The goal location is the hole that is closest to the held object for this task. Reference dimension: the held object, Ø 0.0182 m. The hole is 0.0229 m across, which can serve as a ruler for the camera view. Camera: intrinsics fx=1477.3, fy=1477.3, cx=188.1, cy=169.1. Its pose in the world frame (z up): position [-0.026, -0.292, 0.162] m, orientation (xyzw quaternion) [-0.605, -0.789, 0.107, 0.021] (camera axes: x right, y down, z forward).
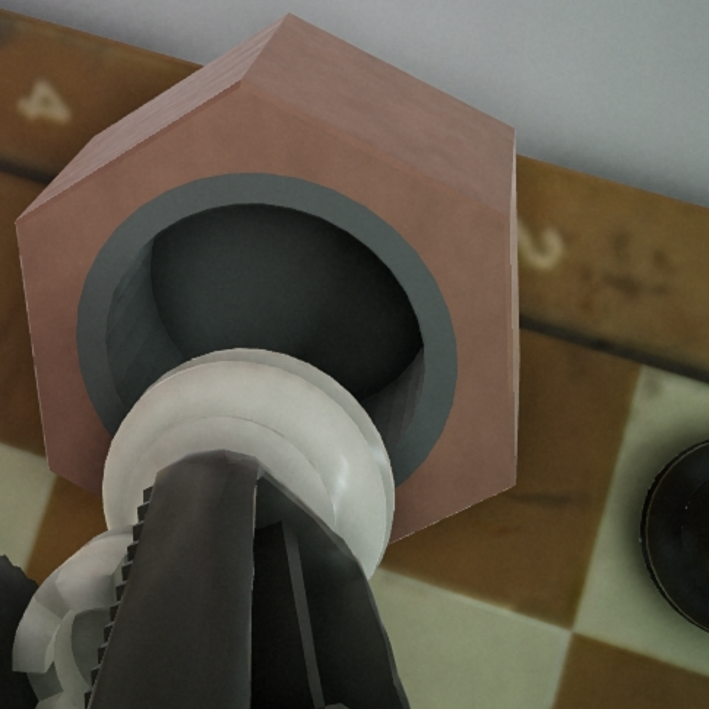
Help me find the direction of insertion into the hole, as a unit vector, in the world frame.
[-0.51, 0.00, -0.86]
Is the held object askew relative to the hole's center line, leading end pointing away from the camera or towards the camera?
Away
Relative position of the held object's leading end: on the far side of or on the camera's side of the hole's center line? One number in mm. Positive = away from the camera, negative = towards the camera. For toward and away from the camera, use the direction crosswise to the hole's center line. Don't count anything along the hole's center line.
3
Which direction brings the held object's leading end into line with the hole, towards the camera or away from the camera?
Towards
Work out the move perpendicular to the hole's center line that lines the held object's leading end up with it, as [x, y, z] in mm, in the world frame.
[-2.4, -2.3, 1.4]
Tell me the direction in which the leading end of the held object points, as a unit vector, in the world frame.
[-0.37, 0.11, -0.92]
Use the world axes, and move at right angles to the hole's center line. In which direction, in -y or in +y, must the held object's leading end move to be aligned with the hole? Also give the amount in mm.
2 mm -y
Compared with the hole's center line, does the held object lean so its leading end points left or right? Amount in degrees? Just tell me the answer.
7° right
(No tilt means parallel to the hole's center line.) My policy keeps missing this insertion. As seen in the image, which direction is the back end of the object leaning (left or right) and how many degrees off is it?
Left, 7 degrees
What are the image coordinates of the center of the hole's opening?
[261, 355]
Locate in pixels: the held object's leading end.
[256, 482]
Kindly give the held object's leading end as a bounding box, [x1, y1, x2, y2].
[122, 345, 397, 616]
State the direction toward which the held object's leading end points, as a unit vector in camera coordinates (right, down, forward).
[0.30, -0.15, 0.94]
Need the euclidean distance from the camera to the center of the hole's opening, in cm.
10.6 cm
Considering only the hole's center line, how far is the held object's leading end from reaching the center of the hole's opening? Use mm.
12 mm
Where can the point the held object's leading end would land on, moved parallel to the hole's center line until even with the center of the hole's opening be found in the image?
[285, 398]
